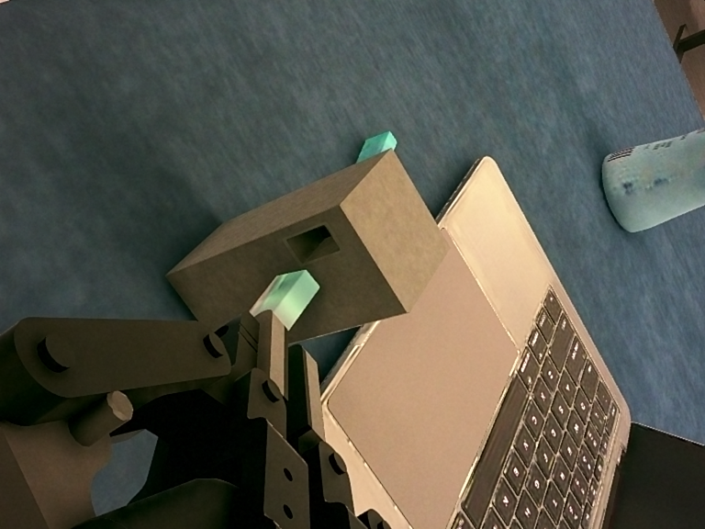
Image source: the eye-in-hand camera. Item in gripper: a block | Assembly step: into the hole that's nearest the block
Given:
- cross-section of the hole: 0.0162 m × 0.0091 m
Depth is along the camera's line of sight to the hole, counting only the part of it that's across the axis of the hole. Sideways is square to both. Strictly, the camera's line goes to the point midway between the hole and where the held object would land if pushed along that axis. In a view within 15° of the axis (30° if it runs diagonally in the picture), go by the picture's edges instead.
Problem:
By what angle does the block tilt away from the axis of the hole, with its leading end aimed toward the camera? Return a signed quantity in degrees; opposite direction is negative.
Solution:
12
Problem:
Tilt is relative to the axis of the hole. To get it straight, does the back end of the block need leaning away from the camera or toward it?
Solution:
Toward the camera
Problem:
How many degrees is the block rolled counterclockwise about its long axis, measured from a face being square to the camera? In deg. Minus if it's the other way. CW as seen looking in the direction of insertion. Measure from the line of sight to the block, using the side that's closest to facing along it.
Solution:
-25
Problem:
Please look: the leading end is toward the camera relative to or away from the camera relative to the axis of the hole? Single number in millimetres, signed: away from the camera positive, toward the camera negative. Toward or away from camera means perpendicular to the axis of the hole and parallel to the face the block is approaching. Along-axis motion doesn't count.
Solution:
10
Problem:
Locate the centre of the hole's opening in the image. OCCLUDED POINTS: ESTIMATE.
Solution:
(312,244)
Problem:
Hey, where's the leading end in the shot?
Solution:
(298,280)
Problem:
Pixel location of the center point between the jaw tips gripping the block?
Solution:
(261,367)
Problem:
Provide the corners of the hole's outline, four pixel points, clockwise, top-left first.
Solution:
(285,239), (324,224), (340,250), (301,264)
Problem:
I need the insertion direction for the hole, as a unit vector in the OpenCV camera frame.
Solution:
[0.42, -0.54, 0.73]
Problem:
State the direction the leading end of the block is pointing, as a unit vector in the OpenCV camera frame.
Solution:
[0.48, -0.67, 0.56]
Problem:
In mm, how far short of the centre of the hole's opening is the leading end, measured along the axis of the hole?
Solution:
6 mm
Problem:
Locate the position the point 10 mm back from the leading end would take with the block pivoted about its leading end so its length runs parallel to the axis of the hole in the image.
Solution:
(281,300)
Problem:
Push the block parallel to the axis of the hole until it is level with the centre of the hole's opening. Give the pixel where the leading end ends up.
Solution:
(307,270)
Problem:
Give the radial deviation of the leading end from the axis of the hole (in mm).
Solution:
11
